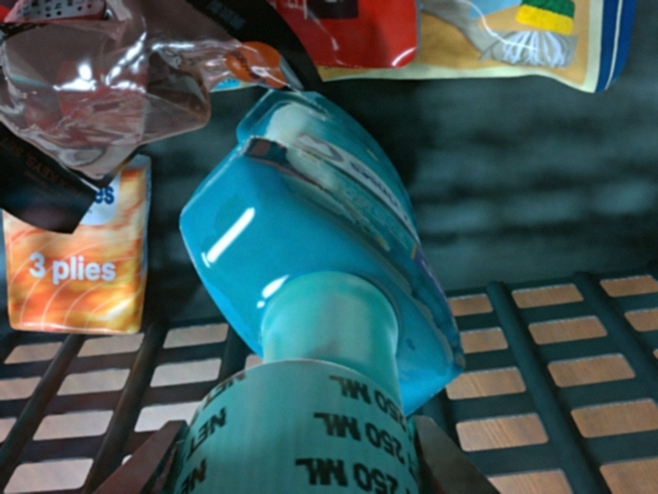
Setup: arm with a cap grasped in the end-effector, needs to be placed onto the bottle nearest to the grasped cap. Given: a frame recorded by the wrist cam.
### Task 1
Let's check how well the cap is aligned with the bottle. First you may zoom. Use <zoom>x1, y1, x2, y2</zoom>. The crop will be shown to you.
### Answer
<zoom>50, 114, 430, 494</zoom>
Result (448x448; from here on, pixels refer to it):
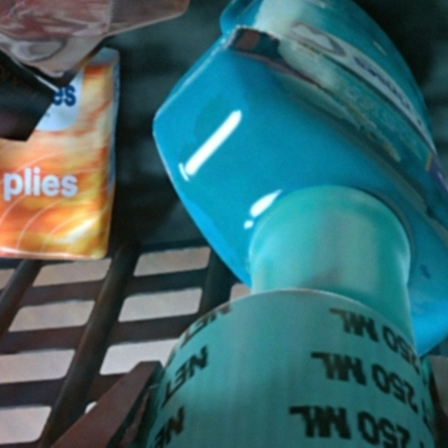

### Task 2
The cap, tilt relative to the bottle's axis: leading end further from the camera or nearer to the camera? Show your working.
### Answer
If it were straight, the cap would be seen about 41° from end-on
It's seen about 44° from end-on
Its rear end leans 44 - 41 = 3° further from the camera, so its leading end points nearer to the camera
Final answer: Nearer

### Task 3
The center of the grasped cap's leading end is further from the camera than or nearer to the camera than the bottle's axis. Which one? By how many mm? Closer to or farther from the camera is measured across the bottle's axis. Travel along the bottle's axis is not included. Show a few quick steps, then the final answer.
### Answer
Leading end at [294, 387], bottle at [329, 369]
Gap along the axis ≈ 5.6 mm
Pushed straight on, it lands at [296, 359]
Its miss has a component of 9.4 px nearer to the camera
Scale that way ≈ 5.96 px/mm
Offset = 9.4 / 5.96 = 1.6 mm
Final answer: 1.6 mm nearer

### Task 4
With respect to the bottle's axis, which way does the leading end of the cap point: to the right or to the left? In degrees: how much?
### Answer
1° left
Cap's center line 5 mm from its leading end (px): [293, 417]
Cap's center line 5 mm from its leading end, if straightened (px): [292, 415]
